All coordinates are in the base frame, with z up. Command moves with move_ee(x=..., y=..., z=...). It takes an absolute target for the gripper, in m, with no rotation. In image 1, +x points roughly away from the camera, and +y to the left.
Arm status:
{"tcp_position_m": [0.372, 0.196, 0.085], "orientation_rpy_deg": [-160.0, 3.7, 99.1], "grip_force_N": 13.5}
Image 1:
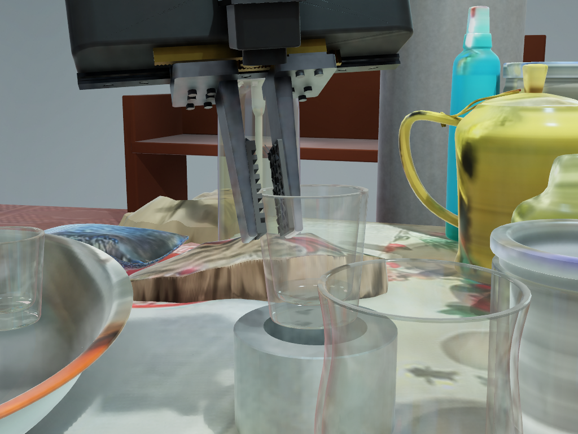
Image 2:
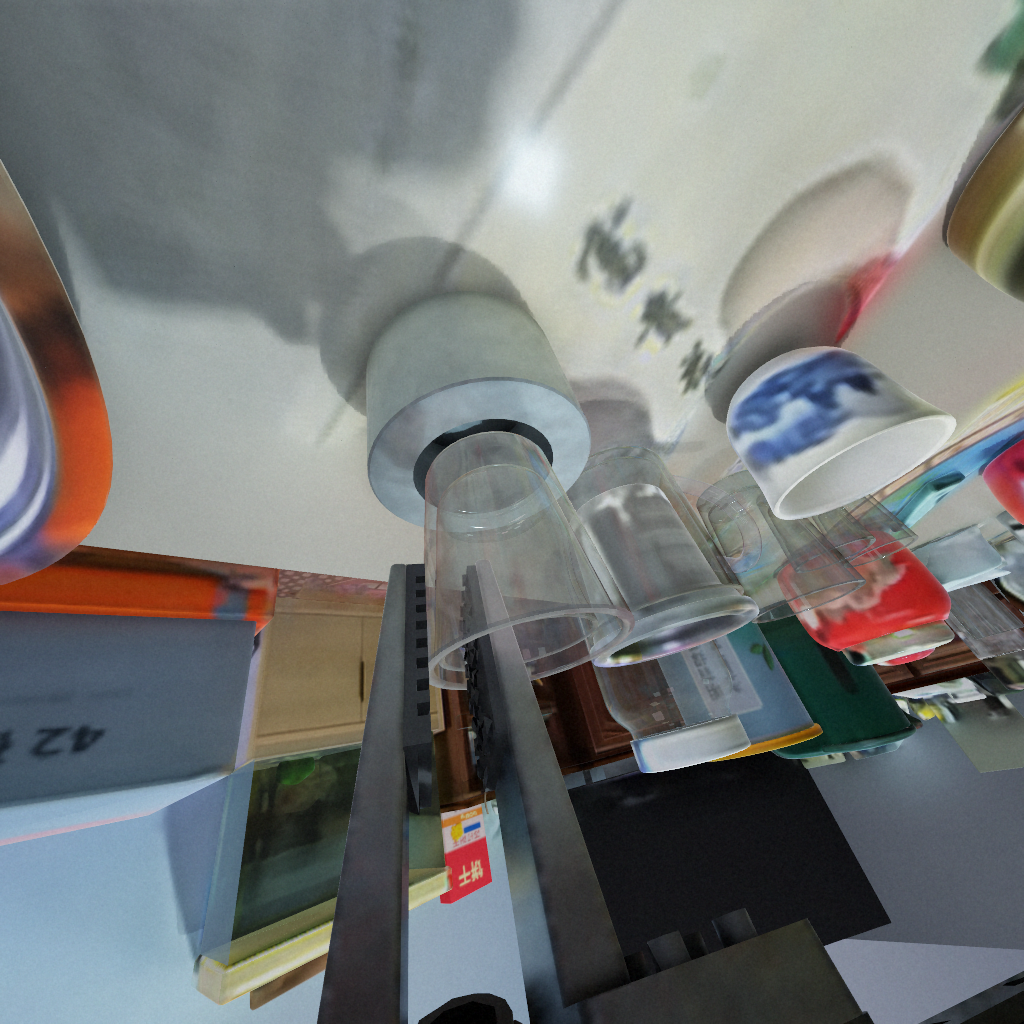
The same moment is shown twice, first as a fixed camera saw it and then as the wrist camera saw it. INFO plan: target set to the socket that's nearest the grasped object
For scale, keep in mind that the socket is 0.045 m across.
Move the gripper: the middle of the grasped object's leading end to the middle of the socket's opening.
move_ee(x=0.370, y=0.195, z=0.082)
